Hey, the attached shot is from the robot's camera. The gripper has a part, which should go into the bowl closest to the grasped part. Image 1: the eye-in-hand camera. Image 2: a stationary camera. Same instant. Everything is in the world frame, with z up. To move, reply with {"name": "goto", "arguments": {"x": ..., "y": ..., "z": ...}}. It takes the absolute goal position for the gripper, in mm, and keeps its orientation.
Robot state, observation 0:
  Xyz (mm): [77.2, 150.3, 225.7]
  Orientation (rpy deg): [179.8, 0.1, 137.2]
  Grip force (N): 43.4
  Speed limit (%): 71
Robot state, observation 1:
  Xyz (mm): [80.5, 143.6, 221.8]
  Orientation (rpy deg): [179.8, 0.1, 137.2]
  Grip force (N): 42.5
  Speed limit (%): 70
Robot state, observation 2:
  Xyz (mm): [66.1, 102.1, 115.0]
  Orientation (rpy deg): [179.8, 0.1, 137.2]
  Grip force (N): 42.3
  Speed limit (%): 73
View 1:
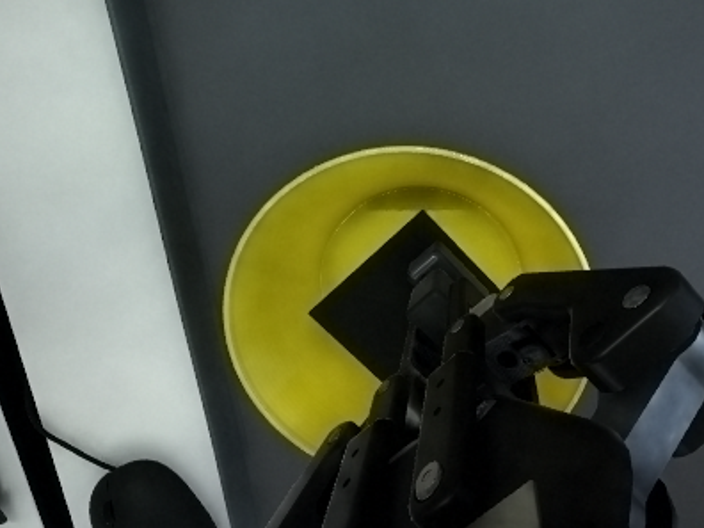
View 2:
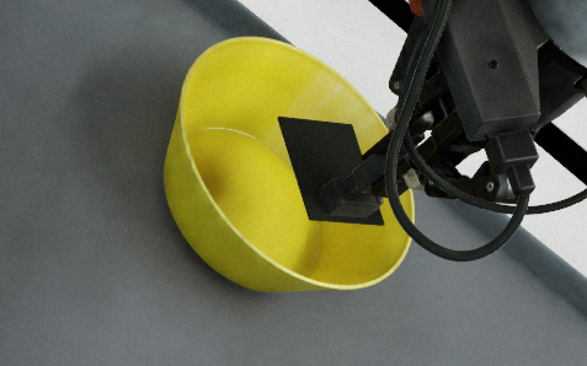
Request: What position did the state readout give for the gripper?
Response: [66.1, 102.1, 115.0]

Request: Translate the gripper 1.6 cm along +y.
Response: {"name": "goto", "arguments": {"x": 66.1, "y": 118.1, "z": 115.0}}

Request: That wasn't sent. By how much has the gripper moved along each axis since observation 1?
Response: [-14.4, -41.5, -106.8]
